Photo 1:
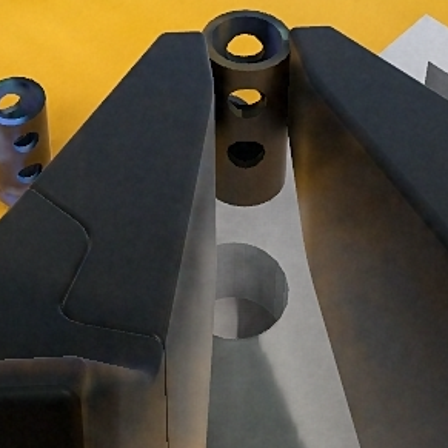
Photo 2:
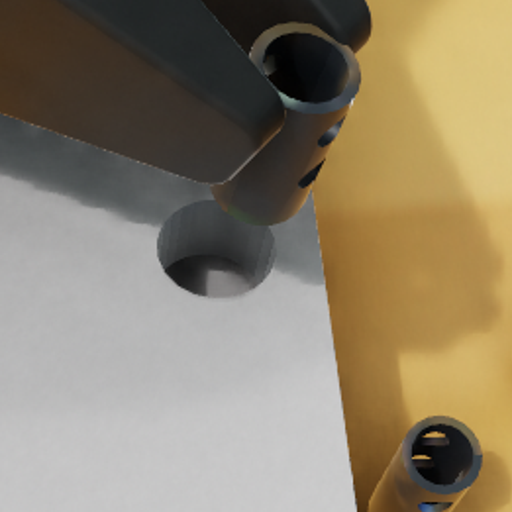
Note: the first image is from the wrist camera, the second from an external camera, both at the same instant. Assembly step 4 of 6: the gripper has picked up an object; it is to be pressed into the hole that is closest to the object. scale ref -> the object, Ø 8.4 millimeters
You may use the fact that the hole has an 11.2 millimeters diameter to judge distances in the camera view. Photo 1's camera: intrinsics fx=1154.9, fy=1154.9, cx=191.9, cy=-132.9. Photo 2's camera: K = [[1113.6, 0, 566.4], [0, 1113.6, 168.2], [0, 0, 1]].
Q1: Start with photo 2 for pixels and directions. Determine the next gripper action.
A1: Tilt the object's rear end 4.7 degrees to the left and 2.9 degrees away from the viewer, pivoting on its bottom. Shift the object 2 mm to the left and 2 mm away from the viewer. Then guide it straight in.
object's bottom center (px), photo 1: (243, 176)
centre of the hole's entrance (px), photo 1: (235, 289)
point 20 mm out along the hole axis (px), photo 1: (237, 171)
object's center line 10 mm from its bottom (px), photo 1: (245, 103)
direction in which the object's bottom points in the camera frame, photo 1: [0.01, 0.84, 0.54]
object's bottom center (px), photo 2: (258, 185)
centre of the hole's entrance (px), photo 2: (217, 247)
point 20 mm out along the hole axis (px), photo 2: (242, 126)
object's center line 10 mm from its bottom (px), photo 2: (283, 124)
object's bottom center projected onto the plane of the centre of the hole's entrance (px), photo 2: (237, 270)
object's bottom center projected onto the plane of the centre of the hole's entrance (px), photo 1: (241, 262)
